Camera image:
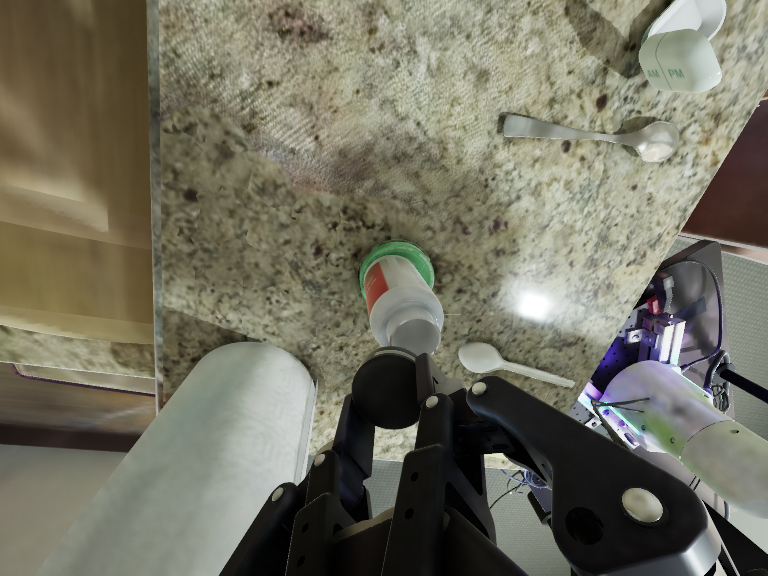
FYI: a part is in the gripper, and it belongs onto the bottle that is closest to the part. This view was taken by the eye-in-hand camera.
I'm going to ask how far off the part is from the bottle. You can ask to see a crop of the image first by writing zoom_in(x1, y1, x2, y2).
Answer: zoom_in(270, 290, 480, 500)
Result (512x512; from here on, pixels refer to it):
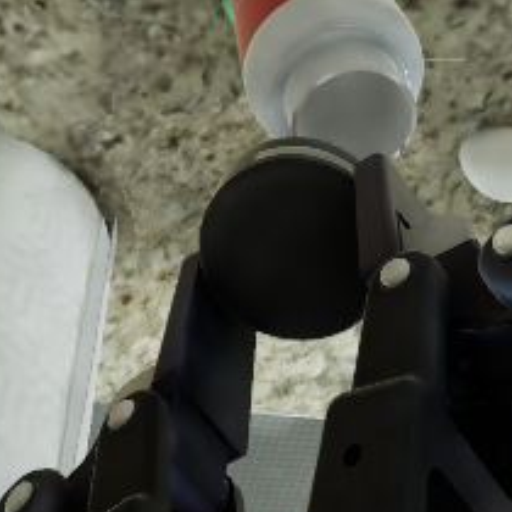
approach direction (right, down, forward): [-0.12, -0.38, 0.92]
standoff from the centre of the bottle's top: 20.7 mm
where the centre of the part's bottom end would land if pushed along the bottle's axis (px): [287, 165]
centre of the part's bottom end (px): [300, 221]
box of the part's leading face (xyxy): [211, 136, 390, 302]
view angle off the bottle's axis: 35 deg

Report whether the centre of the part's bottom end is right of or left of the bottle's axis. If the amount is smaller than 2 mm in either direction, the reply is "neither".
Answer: left

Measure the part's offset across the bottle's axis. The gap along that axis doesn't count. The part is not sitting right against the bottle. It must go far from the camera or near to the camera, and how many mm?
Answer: Near to the camera, by 6.0 mm.

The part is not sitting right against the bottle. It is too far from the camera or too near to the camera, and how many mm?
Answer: Too far from the camera, by 6.0 mm.

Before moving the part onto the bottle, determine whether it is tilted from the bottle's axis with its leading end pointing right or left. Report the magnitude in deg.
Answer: right, 10 deg

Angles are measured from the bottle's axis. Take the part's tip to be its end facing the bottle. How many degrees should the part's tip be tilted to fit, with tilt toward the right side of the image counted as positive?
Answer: -10°
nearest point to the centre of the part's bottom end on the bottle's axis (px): [375, 174]
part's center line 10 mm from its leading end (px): [295, 244]
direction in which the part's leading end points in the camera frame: [0.12, -0.17, 0.98]
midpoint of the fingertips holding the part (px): [306, 234]
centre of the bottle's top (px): [354, 123]

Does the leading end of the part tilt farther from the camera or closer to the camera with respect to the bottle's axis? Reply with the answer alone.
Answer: farther

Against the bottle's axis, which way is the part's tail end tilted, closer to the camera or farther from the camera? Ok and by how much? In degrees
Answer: closer, 16 deg
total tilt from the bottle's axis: 18 deg
